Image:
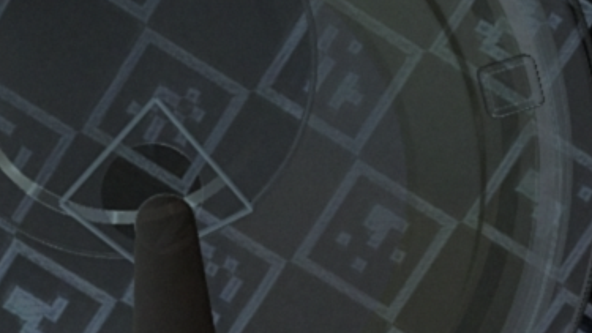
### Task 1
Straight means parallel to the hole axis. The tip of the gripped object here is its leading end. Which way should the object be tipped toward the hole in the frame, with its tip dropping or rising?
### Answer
rising
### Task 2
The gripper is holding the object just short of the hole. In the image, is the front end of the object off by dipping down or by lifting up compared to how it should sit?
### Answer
down
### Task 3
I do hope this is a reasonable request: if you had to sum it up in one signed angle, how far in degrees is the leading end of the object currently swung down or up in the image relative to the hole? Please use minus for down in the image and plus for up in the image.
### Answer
-4.1°
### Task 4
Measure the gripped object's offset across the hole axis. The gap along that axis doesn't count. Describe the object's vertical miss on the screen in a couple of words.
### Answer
Too far up
